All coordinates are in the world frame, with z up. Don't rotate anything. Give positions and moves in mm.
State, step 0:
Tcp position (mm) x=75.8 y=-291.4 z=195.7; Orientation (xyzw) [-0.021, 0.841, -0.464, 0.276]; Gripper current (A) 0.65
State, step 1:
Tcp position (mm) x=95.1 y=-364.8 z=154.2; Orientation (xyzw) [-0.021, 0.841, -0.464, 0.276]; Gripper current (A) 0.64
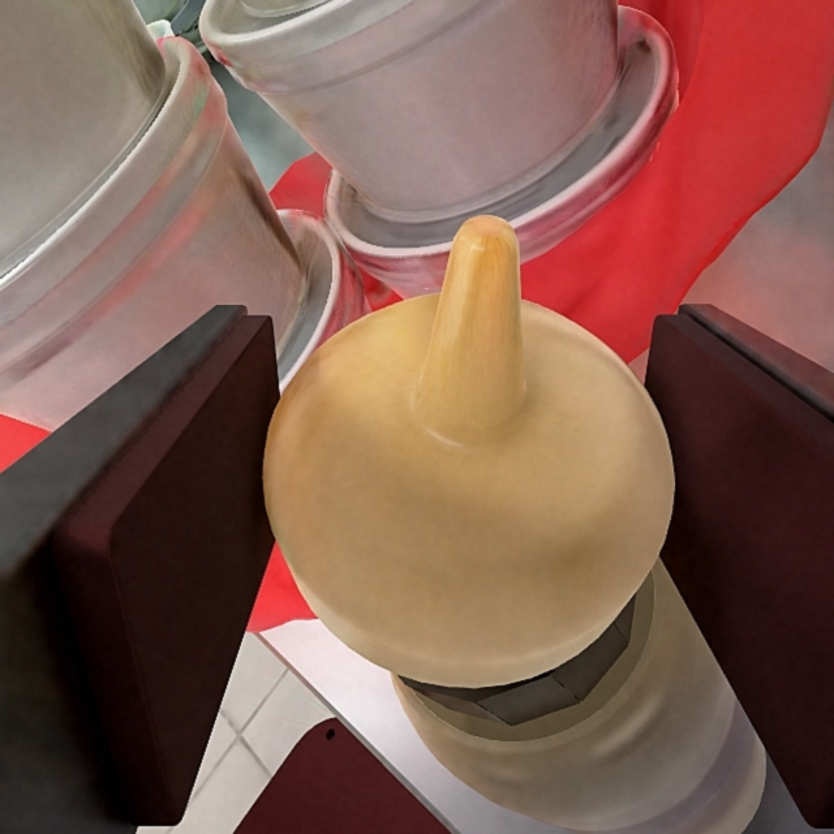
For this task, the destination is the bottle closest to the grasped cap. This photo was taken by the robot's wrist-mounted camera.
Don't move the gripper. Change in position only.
x=0.0 y=0.0 z=0.0
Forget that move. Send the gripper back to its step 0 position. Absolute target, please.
x=75.8 y=-291.4 z=195.7
